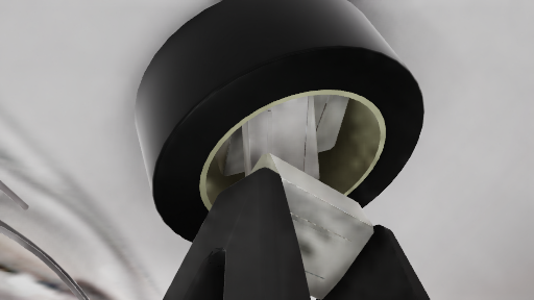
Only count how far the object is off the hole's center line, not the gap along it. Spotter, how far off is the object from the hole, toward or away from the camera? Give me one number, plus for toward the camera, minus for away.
-5.2 mm
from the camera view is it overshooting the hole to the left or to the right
to the left
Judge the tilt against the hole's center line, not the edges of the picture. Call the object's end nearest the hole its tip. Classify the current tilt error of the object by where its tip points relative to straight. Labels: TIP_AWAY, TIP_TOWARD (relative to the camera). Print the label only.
TIP_AWAY
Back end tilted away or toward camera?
toward
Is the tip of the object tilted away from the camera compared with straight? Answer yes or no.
yes
